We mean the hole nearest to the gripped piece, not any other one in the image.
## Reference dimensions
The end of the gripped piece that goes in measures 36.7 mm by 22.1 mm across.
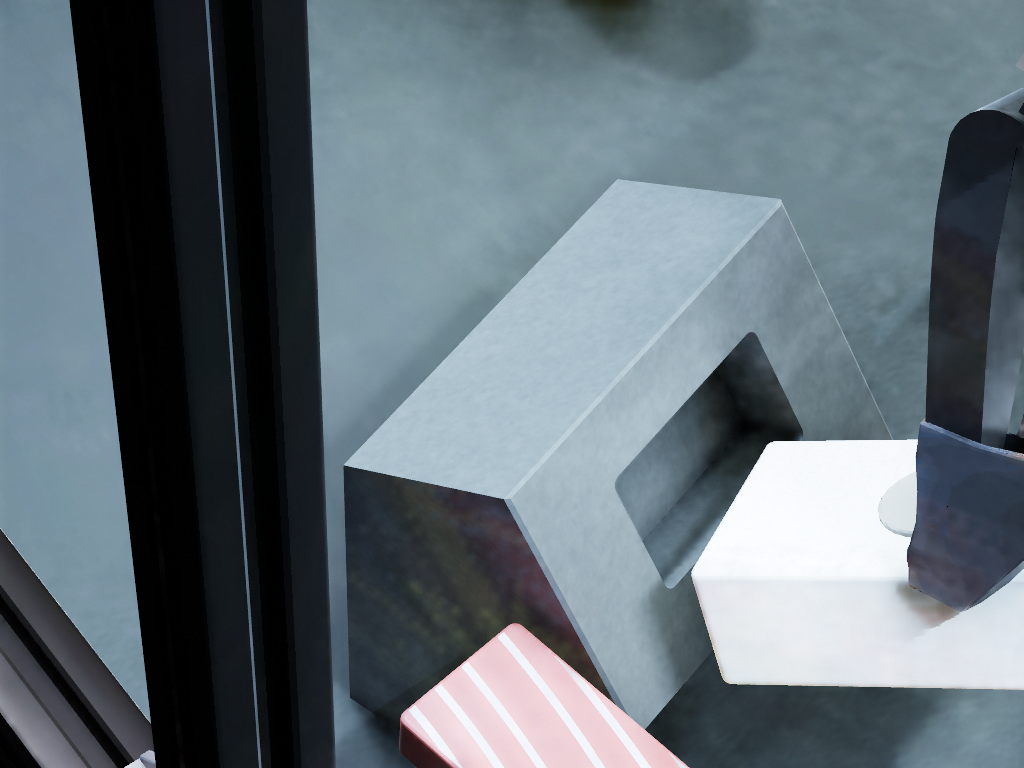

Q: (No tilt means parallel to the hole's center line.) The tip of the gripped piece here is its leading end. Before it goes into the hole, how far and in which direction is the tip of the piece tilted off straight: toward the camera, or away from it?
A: 17.1° toward the camera
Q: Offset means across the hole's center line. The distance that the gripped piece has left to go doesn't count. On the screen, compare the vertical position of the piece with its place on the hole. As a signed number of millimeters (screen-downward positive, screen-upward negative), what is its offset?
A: +15 mm
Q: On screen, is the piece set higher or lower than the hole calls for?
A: lower
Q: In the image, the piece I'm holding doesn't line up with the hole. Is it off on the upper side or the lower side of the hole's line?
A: lower
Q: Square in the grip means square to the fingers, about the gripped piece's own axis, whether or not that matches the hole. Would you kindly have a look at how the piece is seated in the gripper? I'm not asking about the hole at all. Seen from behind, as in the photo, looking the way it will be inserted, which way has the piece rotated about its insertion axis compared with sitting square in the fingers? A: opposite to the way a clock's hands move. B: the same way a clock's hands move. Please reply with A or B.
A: A
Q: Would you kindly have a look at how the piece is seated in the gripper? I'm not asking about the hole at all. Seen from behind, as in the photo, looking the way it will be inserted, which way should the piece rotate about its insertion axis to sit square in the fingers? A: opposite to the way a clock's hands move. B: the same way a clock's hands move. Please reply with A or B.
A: B
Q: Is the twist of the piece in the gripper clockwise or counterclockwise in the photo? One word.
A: counterclockwise
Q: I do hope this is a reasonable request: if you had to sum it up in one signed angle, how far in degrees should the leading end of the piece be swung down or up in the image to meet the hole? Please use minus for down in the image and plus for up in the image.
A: +10.6°
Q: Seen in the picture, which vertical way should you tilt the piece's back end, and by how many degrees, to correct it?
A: Down, 10.6°
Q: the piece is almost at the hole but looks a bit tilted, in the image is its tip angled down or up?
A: its tip is angled down.
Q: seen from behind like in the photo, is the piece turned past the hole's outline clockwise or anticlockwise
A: clockwise
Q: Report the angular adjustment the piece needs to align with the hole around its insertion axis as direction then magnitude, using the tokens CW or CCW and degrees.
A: CCW 8.2
